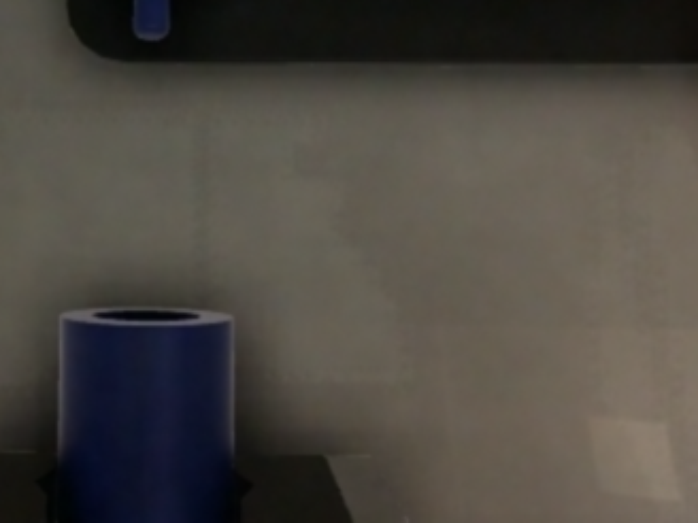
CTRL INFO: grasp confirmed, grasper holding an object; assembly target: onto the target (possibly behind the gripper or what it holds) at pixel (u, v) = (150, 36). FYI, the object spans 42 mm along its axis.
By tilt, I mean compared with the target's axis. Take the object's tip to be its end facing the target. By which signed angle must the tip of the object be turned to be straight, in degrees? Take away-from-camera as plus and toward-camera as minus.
+3°
